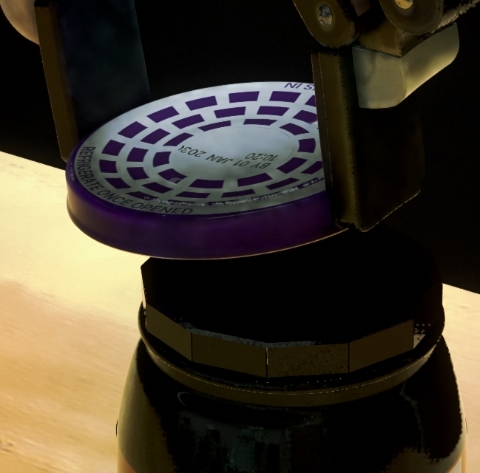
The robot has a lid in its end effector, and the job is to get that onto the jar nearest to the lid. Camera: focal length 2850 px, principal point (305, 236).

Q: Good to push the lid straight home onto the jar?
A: Not yet. Swing the lid's top 6° right, pivoting on its lower end. Shift the lid 10.2 mm right and 0.9 mm to the far side. Then guide it straight on.
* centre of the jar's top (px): (290, 274)
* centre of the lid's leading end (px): (237, 185)
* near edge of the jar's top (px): (293, 348)
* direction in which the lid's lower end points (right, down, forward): [0.11, 0.90, 0.42]
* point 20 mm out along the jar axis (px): (290, 184)
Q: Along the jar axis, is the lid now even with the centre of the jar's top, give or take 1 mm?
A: no
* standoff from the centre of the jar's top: 20.4 mm
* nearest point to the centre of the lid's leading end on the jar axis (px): (289, 182)
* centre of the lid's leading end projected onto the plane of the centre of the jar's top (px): (239, 277)
